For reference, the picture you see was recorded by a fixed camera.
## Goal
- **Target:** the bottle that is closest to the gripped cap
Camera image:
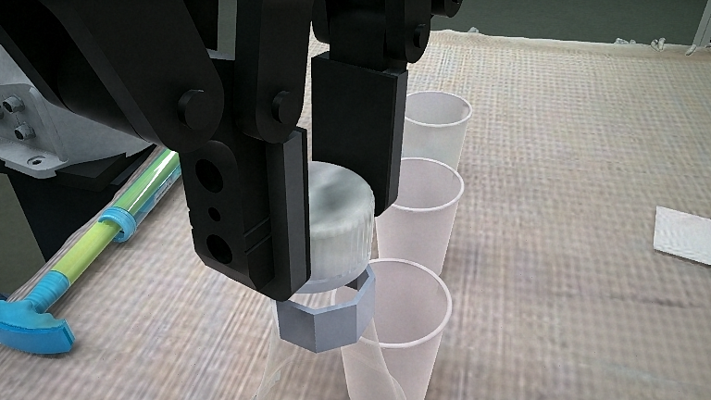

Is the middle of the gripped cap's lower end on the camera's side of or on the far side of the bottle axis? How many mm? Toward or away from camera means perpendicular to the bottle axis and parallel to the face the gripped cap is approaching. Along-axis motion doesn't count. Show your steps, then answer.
Lower end at (306, 250), bottle at (320, 273)
Gap along the axis ≈ 3.7 mm
Pushed straight on, it lands at (307, 261)
Its miss has a component of 12.9 px away from the camera
Scale that way ≈ 2.8 px/mm
Offset = 12.9 / 2.8 = 4.6 mm
So: far side, 4.6 mm
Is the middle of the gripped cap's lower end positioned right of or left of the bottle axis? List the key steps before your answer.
Lower end at (306, 250), bottle at (320, 273)
Gap along the axis ≈ 3.7 mm
Pushed straight on, it lands at (307, 261)
Its miss has a component of 12.2 px left
Scale that way ≈ 4.1 px/mm
Offset = 12.2 / 4.1 = 3.0 mm
So: left
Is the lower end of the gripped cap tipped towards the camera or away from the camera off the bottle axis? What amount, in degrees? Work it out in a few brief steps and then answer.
Lower end at (306, 250)
10 mm back along its center line: (306, 216)
If it were straight, that would be at (304, 218)
The difference has a component of 1.4 px away from the camera
At about 2.63 px/mm, that's 1.4 / 2.63 = 0.5 mm
Its tail end leans asin(0.5 / 10) = 3° that way, so its lower end points towards the camera
So: towards, 3 degrees
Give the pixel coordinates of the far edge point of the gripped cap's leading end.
(304, 213)
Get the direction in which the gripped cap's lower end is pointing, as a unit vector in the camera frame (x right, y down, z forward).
[-0.04, 0.84, 0.55]
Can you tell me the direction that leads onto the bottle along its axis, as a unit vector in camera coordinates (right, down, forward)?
[0.00, 0.80, 0.59]
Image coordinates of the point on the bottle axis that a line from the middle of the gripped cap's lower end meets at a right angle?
(319, 262)
